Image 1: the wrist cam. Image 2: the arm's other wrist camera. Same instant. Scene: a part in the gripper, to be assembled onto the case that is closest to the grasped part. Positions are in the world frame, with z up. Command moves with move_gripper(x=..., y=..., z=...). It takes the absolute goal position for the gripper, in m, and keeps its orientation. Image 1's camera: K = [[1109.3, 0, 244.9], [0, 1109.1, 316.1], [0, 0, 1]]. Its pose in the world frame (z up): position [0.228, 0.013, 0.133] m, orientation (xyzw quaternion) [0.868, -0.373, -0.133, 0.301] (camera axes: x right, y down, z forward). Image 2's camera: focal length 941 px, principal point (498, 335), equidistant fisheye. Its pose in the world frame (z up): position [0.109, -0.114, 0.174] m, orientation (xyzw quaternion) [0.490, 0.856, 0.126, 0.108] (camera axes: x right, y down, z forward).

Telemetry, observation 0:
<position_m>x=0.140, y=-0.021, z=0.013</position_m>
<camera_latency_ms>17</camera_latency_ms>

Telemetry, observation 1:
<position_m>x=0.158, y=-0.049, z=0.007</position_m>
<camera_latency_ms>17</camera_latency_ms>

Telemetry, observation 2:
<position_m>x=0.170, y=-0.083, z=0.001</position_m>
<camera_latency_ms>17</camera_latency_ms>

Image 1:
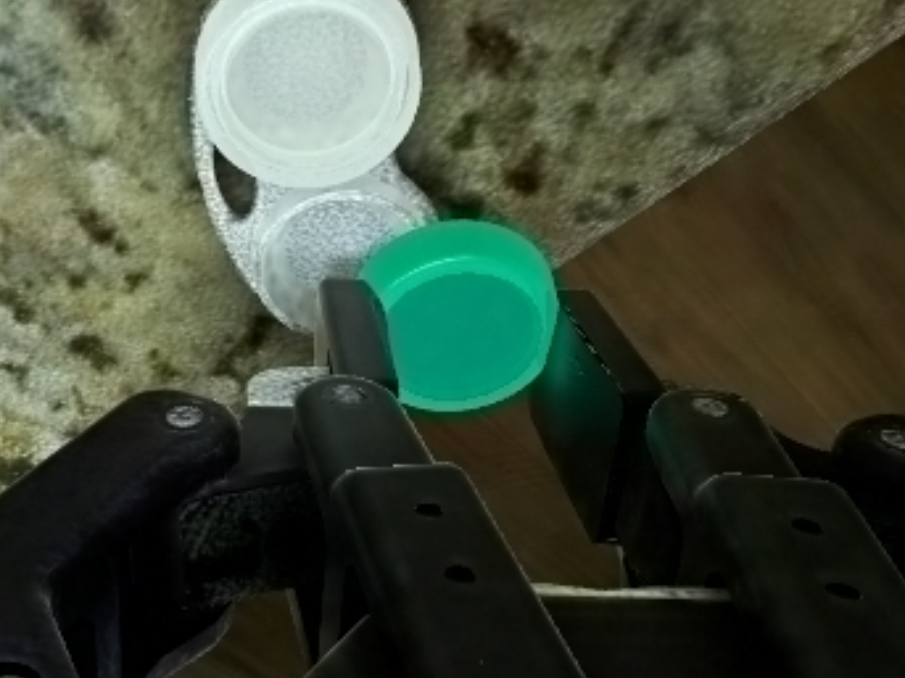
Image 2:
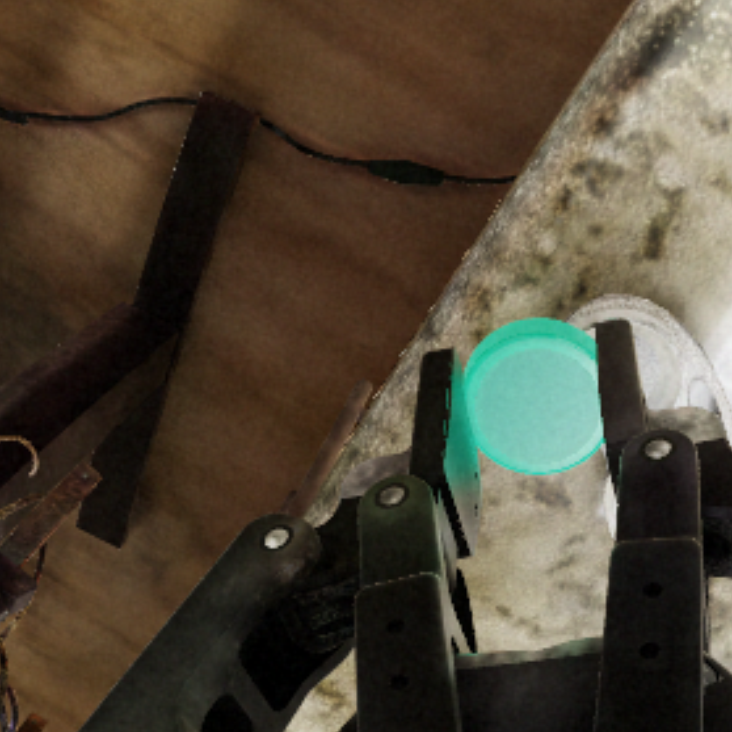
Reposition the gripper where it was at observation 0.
move_gripper(x=0.140, y=-0.021, z=0.013)
